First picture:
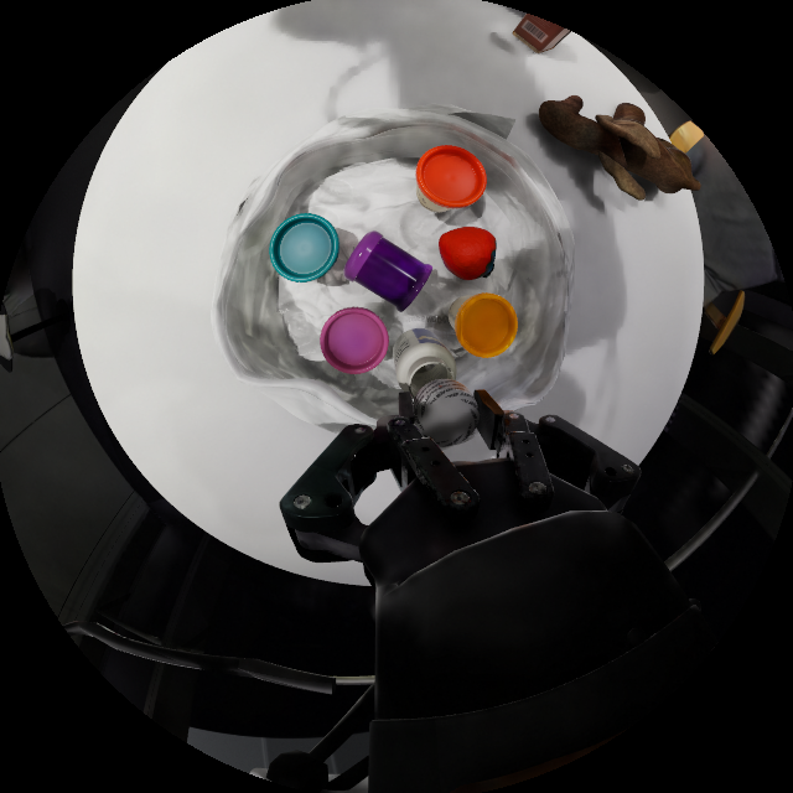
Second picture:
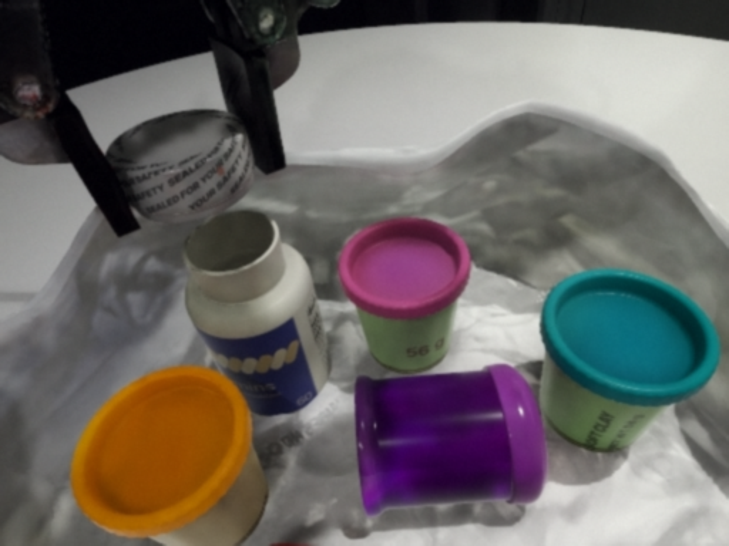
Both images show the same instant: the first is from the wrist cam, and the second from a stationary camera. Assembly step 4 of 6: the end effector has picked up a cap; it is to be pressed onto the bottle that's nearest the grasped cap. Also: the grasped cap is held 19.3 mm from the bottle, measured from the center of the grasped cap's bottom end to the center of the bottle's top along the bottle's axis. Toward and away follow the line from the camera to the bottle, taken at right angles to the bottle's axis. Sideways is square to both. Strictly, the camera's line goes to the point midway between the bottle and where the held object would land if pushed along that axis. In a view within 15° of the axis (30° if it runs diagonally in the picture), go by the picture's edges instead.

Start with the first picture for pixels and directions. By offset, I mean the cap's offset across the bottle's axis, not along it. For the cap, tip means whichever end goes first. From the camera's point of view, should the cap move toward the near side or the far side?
Toward the near side.

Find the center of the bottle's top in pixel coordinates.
[432, 384]

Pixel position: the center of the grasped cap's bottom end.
[442, 405]

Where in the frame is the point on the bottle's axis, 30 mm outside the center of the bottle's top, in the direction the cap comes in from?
[441, 404]

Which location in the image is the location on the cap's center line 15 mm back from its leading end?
[446, 417]

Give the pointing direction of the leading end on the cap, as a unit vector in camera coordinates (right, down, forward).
[-0.03, -0.45, 0.89]

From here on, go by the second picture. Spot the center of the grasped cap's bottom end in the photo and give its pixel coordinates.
[195, 188]

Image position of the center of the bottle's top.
[230, 239]

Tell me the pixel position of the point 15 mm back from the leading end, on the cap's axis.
[178, 144]

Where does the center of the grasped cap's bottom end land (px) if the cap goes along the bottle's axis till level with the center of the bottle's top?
[215, 235]

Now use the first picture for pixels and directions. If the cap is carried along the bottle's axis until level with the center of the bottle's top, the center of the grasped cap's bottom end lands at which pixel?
[436, 392]
